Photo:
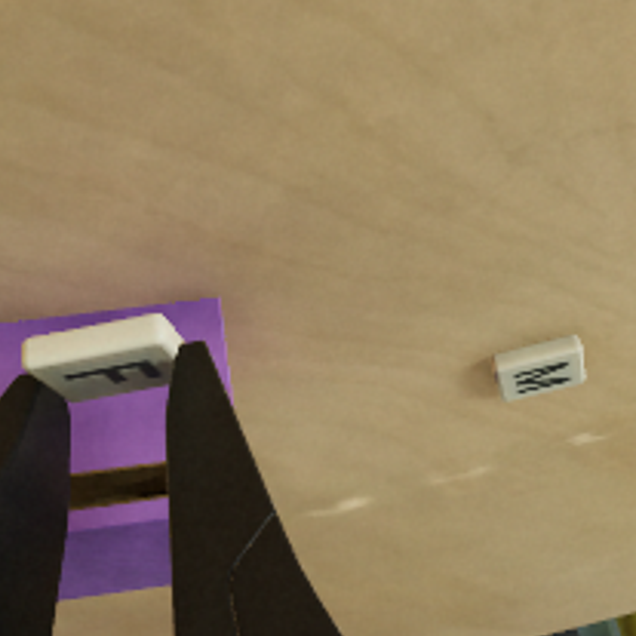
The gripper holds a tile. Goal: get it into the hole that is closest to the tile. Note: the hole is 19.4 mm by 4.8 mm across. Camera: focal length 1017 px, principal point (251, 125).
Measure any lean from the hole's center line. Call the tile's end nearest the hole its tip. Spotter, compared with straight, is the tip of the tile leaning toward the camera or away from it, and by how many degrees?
Away from the camera, 7°

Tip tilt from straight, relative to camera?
7° away from the camera.

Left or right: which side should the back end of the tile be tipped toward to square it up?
Right

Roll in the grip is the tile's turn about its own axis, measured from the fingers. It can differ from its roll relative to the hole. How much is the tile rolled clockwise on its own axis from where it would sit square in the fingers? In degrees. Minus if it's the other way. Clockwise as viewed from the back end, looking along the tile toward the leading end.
-1

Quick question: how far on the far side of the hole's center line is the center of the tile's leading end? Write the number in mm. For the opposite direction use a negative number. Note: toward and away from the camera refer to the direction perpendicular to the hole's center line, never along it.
3.6

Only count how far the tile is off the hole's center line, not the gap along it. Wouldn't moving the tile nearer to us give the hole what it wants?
Yes

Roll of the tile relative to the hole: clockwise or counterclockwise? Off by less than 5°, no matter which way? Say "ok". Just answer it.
ok

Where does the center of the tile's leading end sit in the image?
(133, 379)

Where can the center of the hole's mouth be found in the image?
(116, 485)

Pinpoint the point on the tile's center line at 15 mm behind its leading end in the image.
(99, 348)

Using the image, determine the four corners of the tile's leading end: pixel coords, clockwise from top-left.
(68, 376), (196, 352), (199, 381), (69, 405)

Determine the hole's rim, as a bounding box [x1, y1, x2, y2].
[54, 462, 180, 509]

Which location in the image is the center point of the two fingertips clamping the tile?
(126, 369)

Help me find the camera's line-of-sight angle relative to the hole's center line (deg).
21°

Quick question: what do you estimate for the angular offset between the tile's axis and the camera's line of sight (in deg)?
22°

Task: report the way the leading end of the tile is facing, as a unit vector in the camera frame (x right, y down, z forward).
[0.18, 0.47, 0.86]

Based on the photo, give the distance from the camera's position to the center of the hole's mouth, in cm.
17.0 cm

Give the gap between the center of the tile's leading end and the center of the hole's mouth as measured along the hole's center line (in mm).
26.9 mm

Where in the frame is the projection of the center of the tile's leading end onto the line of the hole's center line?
(95, 415)

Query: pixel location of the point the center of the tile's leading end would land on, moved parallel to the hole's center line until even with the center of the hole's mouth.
(149, 452)

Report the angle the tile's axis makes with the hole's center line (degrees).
14°
